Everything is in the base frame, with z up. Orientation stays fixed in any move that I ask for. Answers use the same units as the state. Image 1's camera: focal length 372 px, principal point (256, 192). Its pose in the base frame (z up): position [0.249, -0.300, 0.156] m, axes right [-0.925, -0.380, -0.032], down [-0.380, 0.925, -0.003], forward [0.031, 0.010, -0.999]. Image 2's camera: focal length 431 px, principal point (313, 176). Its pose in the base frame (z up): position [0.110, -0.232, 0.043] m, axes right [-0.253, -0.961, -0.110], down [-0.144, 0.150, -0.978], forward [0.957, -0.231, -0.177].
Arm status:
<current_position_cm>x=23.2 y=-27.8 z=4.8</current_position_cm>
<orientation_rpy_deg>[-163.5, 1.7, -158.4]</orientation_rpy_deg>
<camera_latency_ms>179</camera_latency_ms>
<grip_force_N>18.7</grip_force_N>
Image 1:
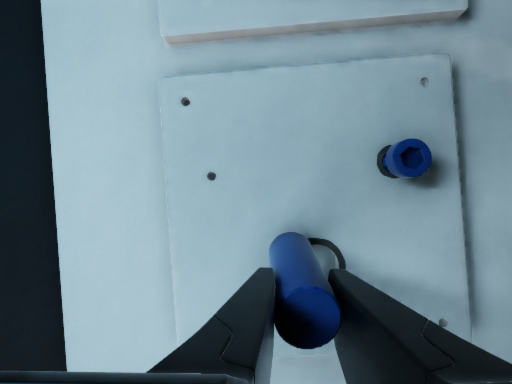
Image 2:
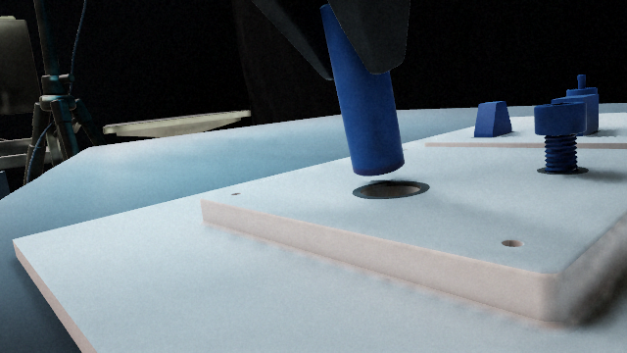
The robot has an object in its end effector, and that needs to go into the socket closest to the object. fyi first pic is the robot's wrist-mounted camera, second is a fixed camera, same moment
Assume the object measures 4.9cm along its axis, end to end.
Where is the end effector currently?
x=23.2 y=-27.8 z=4.8
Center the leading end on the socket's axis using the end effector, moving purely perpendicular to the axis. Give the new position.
x=22.0 y=-27.6 z=4.8
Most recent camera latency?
179 ms
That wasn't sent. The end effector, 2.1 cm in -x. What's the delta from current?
x=-2.1 y=0.0 z=0.0
